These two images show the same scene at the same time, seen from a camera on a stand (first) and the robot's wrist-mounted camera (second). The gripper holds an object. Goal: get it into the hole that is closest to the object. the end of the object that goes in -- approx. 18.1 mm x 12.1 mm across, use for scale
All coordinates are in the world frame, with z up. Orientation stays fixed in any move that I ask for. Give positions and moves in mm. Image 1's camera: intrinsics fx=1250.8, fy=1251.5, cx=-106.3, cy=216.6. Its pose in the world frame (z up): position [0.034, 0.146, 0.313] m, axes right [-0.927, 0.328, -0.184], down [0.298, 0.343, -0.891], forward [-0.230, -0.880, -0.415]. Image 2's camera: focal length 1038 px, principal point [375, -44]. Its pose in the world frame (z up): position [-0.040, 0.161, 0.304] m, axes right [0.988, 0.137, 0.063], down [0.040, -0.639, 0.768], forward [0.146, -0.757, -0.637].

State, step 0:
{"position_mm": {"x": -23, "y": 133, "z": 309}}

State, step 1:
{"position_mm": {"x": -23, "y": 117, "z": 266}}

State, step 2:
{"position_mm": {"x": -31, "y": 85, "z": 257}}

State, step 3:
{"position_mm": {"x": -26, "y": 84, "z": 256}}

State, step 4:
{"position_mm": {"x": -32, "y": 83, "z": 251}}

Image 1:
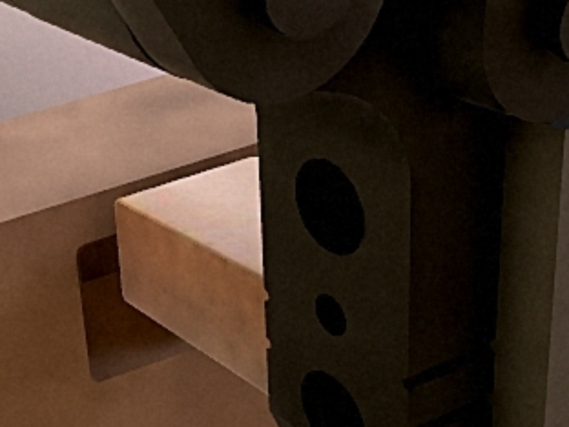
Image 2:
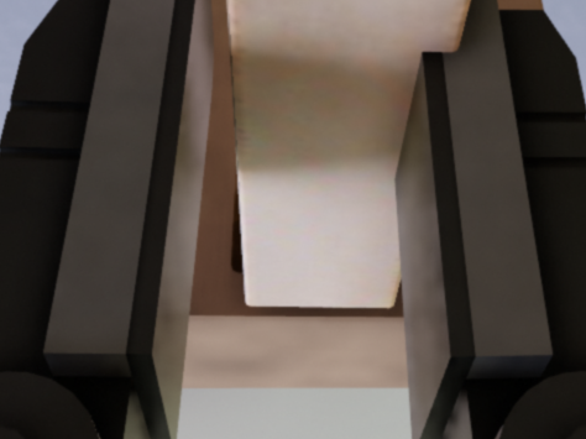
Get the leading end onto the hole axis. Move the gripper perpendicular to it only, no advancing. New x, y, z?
{"x": -31, "y": 83, "z": 243}
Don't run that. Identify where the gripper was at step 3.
{"x": -26, "y": 84, "z": 256}
